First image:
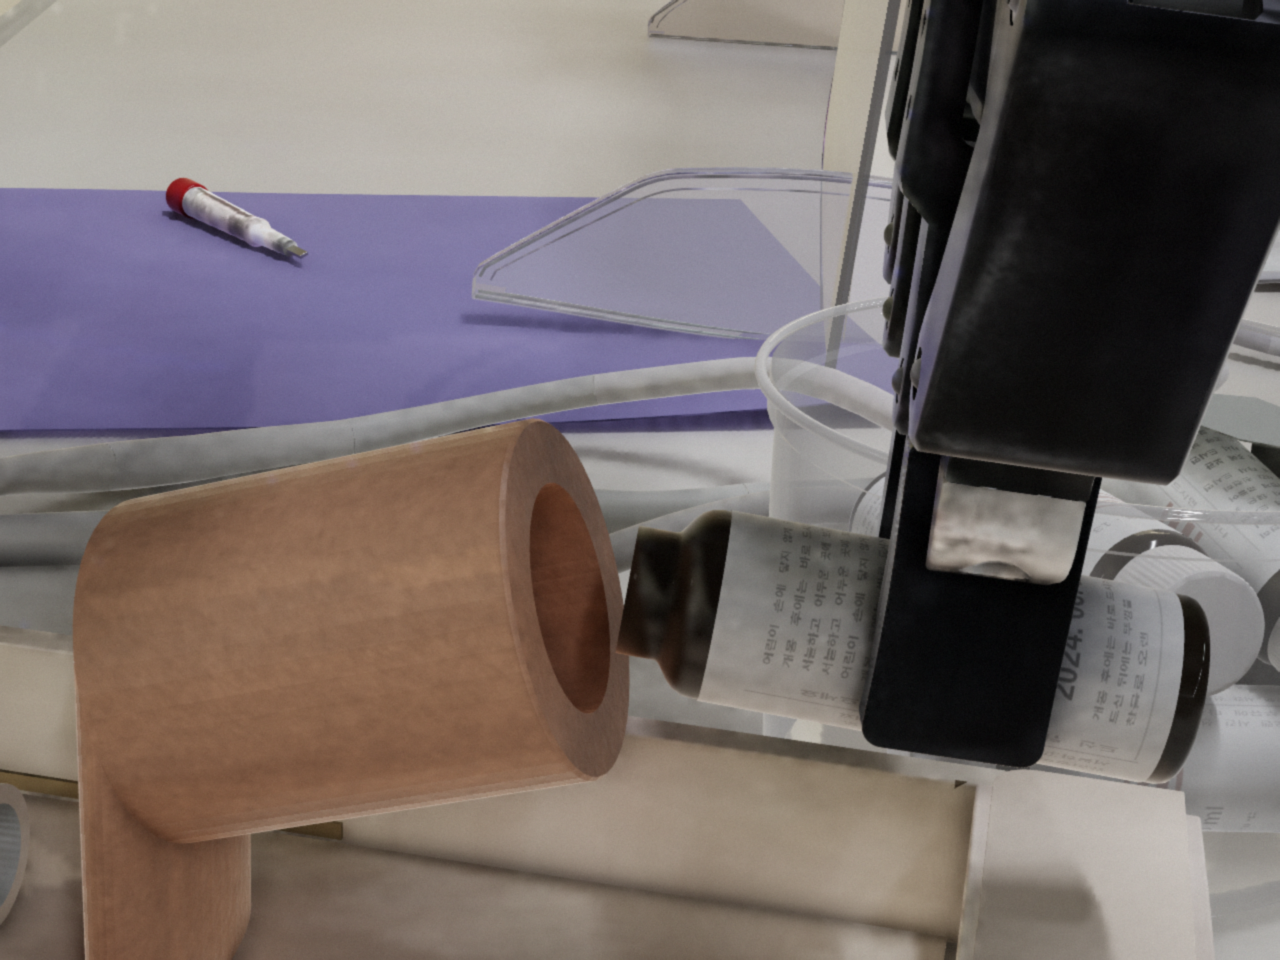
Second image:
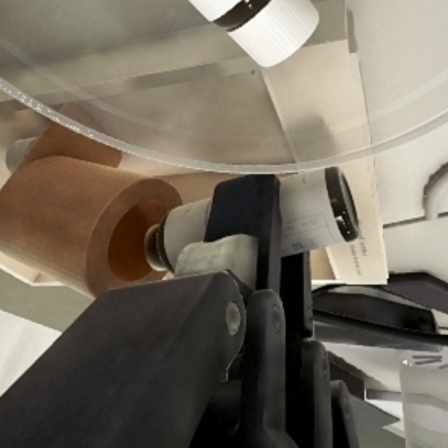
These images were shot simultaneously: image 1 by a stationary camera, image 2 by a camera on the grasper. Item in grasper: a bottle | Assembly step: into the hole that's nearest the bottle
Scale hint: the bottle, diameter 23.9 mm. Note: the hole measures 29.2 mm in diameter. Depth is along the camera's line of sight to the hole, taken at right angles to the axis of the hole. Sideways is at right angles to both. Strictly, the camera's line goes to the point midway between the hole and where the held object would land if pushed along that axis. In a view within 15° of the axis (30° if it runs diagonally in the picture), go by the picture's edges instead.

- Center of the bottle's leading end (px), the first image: (627, 589)
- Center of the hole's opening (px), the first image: (571, 597)
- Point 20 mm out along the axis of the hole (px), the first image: (724, 570)
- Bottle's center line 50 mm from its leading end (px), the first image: (1025, 662)
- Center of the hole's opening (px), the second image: (142, 240)
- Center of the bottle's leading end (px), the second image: (158, 247)
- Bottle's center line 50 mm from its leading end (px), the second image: (289, 215)
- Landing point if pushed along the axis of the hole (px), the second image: (143, 242)
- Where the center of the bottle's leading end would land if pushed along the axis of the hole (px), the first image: (569, 599)

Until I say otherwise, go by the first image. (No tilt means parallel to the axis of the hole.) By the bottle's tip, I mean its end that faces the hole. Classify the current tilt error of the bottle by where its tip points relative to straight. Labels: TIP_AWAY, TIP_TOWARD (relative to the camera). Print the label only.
TIP_TOWARD

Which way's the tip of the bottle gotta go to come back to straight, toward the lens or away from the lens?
Away

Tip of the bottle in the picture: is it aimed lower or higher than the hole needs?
higher

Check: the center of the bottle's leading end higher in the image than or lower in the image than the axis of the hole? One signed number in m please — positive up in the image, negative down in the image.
-0.0002

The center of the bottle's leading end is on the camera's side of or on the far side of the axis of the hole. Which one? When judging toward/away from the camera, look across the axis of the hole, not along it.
Camera's side

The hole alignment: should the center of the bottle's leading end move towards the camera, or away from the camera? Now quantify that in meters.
Away, 0.0011 m
